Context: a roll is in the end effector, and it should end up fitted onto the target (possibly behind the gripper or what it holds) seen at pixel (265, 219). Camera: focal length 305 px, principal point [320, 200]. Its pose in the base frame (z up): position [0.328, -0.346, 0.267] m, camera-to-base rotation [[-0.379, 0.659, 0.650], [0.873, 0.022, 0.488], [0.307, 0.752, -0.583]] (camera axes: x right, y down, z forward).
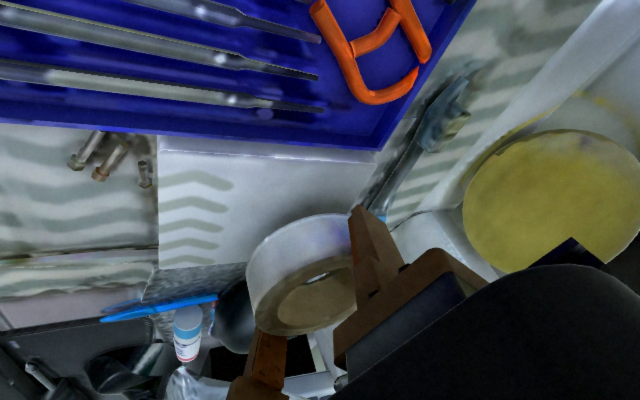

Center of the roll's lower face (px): [309, 258]
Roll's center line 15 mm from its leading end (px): [321, 289]
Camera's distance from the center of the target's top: 12.3 cm
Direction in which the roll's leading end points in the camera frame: [-0.33, -0.66, 0.67]
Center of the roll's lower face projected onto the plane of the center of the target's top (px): [300, 231]

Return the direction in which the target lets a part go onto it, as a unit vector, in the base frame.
[0.00, 0.00, -1.00]

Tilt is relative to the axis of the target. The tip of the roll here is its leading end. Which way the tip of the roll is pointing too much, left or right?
It points too much to the left.

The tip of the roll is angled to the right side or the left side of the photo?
It is angled to the left side.

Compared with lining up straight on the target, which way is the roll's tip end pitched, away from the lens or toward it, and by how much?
Away from the lens, 7°

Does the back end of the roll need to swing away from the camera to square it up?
Yes

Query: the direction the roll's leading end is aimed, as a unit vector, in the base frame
[0.13, 0.02, -0.99]

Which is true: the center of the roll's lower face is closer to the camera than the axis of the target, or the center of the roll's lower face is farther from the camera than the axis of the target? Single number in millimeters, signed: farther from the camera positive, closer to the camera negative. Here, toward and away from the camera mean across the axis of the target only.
+16.8

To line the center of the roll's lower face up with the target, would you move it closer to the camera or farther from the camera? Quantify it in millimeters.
Closer, 16.8 mm

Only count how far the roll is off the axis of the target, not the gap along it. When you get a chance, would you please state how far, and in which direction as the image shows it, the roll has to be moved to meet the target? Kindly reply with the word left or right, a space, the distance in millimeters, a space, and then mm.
left 12.4 mm

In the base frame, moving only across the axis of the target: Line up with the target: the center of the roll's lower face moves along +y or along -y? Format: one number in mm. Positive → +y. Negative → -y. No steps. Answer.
-18.8
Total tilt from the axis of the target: 8°
